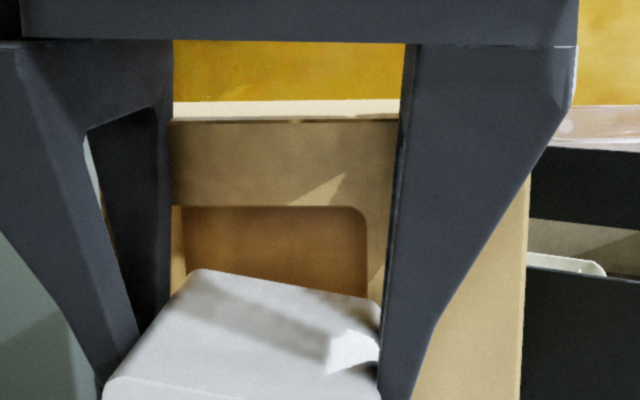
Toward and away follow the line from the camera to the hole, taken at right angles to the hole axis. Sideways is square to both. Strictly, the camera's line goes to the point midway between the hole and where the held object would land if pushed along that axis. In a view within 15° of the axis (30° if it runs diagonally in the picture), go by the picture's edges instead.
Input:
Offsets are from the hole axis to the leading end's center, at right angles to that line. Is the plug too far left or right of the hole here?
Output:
right
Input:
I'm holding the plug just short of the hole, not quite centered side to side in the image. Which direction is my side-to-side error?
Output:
Rightward.
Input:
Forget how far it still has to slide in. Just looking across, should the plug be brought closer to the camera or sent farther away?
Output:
closer
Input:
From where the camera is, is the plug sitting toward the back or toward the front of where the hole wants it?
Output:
back
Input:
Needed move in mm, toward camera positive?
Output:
12.5 mm
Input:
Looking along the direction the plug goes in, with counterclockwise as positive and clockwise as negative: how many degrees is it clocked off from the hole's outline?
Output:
-11°
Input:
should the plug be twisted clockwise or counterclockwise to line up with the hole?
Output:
counterclockwise
